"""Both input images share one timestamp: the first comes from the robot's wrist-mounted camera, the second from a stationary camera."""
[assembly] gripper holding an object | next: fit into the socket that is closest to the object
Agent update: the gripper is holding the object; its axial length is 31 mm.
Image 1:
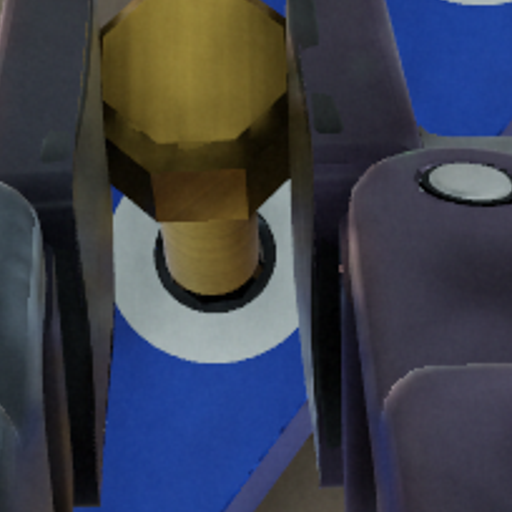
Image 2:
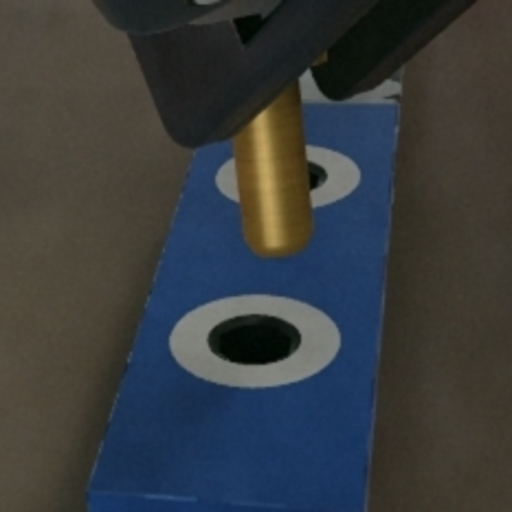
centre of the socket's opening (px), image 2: (253, 339)

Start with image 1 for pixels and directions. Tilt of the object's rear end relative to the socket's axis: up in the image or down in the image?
up
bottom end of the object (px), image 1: (213, 263)

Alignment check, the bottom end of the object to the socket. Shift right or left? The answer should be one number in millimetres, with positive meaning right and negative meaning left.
-0.4
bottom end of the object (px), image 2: (280, 249)

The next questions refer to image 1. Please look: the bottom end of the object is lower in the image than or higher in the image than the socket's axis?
lower

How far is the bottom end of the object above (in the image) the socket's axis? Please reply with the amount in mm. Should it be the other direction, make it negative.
-5.1
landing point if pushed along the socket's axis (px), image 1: (220, 306)
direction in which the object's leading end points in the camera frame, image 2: [0.19, 0.89, 0.42]
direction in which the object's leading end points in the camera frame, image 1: [0.10, 0.52, 0.85]
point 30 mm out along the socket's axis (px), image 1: (197, 151)
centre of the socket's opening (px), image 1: (214, 253)
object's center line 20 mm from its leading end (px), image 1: (201, 142)
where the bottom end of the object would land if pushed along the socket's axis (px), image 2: (278, 357)
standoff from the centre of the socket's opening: 15.2 mm
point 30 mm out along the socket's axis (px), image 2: (253, 117)

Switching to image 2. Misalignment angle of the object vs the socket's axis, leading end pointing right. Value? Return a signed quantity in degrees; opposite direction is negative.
+6

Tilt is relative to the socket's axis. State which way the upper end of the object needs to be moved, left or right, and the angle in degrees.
Right, 6 degrees
